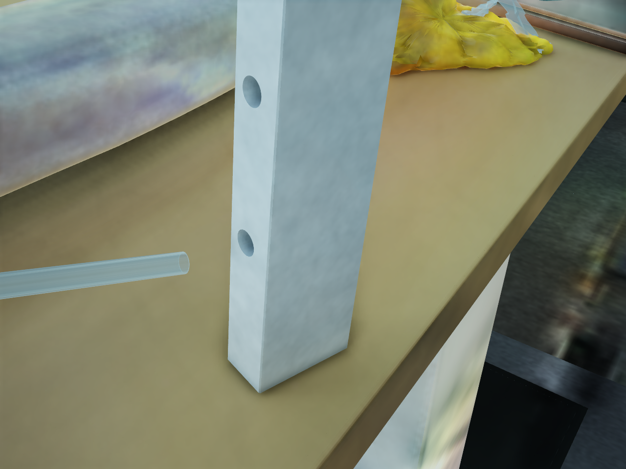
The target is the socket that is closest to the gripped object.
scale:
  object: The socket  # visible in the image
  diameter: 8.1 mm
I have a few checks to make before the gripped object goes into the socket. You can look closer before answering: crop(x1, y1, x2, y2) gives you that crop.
crop(50, 180, 270, 400)
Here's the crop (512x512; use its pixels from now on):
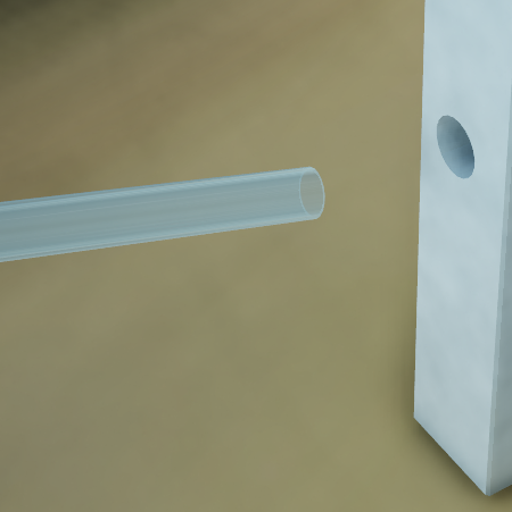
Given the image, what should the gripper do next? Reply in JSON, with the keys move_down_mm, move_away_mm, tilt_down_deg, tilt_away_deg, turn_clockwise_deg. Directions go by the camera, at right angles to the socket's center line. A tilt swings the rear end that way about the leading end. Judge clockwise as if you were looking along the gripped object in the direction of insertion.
{"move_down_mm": 0.9, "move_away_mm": -1.8, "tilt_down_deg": 12, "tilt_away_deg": 6, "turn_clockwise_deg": 0}
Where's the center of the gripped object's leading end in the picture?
x=311, y=192
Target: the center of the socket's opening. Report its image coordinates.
x=455, y=147
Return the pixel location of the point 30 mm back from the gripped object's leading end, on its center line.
x=58, y=224
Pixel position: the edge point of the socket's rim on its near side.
x=470, y=141
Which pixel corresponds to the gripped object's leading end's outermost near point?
x=324, y=188
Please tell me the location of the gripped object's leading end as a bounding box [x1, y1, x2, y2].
[298, 166, 324, 219]
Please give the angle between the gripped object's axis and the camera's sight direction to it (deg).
62 degrees
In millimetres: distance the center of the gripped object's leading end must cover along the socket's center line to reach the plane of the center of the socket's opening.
19 mm
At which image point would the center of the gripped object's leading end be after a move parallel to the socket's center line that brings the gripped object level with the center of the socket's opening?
x=445, y=142
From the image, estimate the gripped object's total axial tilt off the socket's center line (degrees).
13 degrees
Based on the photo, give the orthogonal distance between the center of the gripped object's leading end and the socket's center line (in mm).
2 mm
